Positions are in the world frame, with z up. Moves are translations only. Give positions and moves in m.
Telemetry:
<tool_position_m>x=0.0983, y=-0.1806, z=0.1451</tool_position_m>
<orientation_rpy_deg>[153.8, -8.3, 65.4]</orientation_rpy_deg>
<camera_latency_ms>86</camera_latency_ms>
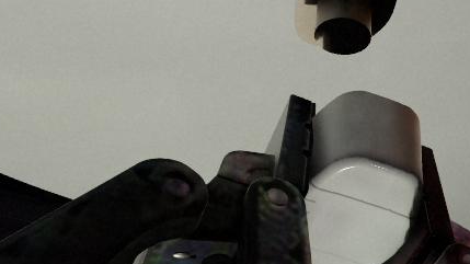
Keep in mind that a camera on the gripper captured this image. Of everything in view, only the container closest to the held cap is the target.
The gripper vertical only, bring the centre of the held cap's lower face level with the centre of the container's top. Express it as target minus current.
x=0.0000, y=0.0000, z=-0.0422
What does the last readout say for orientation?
[153.8, -8.3, 65.4]
